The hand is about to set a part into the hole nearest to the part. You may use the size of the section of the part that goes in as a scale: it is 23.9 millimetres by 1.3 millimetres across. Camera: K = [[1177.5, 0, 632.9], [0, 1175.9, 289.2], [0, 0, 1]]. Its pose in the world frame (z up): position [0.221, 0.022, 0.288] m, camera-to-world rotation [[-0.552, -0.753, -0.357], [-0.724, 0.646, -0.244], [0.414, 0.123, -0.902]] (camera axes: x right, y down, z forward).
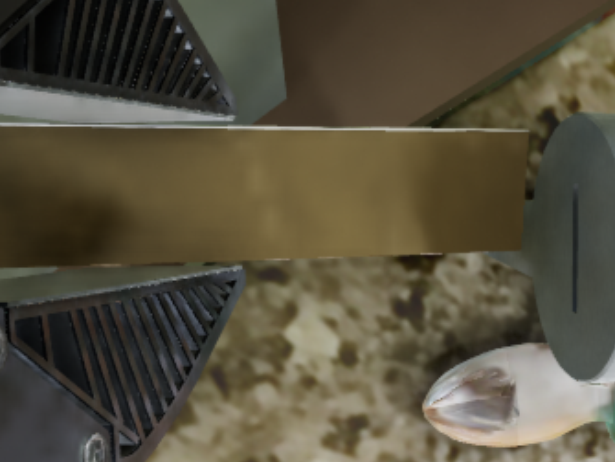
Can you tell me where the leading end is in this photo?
(524, 190)
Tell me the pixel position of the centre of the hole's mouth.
(575, 248)
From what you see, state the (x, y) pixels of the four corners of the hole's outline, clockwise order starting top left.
(573, 184), (578, 184), (577, 313), (572, 311)
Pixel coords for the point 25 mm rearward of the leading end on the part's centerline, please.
(394, 191)
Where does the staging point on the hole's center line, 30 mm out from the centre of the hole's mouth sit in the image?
(422, 252)
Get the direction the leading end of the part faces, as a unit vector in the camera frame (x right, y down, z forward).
[0.91, -0.04, 0.42]
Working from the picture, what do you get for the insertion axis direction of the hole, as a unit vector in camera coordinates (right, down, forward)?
[0.91, -0.04, 0.41]
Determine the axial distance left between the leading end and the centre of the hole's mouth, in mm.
10 mm
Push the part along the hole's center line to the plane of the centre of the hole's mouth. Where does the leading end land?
(570, 190)
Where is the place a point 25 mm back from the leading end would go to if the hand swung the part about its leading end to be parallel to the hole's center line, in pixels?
(394, 190)
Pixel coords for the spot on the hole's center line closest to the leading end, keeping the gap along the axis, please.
(528, 249)
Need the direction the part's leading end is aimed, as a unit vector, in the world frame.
[-0.62, -0.79, -0.01]
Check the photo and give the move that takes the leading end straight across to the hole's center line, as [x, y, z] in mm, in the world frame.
[-8.7, 6.9, 2.6]
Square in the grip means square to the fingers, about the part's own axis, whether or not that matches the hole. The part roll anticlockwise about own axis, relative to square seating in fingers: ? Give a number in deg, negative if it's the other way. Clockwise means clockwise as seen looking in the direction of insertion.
-14
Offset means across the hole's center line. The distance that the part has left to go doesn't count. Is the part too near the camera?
No
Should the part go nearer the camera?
Yes
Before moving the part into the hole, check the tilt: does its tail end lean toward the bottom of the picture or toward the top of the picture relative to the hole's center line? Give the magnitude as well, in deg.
0°
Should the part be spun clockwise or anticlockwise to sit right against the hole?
anticlockwise
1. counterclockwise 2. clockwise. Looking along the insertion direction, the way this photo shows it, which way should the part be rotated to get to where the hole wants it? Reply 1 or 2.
1
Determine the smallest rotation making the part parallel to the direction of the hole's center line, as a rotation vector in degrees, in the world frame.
[0, 0, 0]
